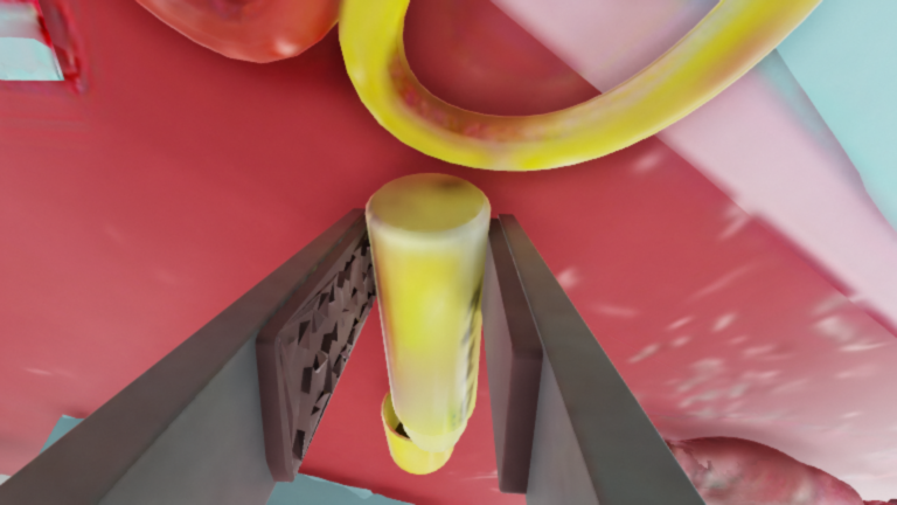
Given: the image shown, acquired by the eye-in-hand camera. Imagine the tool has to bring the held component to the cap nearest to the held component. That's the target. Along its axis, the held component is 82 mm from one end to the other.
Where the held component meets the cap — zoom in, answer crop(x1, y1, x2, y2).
crop(280, 155, 630, 505)
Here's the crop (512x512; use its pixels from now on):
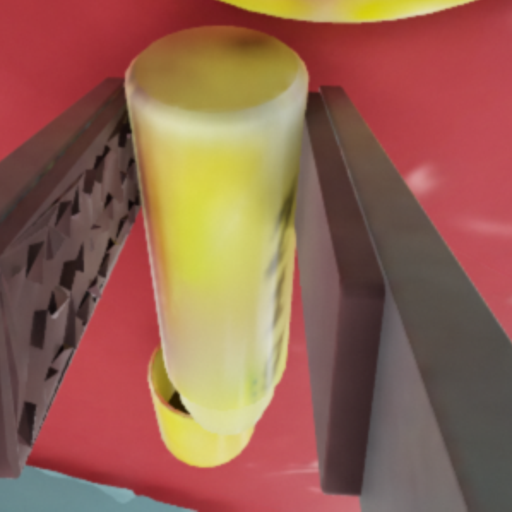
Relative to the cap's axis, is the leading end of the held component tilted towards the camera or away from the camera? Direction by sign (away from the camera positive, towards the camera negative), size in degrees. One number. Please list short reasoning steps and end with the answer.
Leading end at (227, 395)
50 mm back along its center line: (222, 234)
If it were straight, that would be at (219, 250)
The difference has a component of 15.9 px away from the camera
At about 4.92 px/mm, that's 15.9 / 4.92 = 3.2 mm
Its tail end leans asin(3.2 / 50) = 4° that way, so its leading end points towards the camera
Answer: -4
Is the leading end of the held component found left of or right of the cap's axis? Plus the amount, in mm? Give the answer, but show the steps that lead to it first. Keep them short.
Leading end at (227, 395), cap at (202, 368)
Gap along the axis ≈ 1.3 mm
Pushed straight in, it lands at (227, 398)
Its miss has a component of 22.5 px right
Scale that way ≈ 4.57 px/mm
Offset = 22.5 / 4.57 = 4.9 mm
Answer: 4.9 mm right
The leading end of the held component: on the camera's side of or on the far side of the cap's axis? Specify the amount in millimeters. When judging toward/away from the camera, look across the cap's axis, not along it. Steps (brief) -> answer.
Leading end at (227, 395), cap at (202, 368)
Gap along the axis ≈ 1.3 mm
Pushed straight in, it lands at (227, 398)
Its miss has a component of 32.5 px towards the camera
Scale that way ≈ 4.37 px/mm
Offset = 32.5 / 4.37 = 7.4 mm
Answer: 7.4 mm to the camera's side
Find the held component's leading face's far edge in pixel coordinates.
(223, 359)
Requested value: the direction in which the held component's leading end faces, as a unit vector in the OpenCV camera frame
[0.00, 0.78, 0.62]
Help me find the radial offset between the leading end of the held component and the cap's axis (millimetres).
8.9
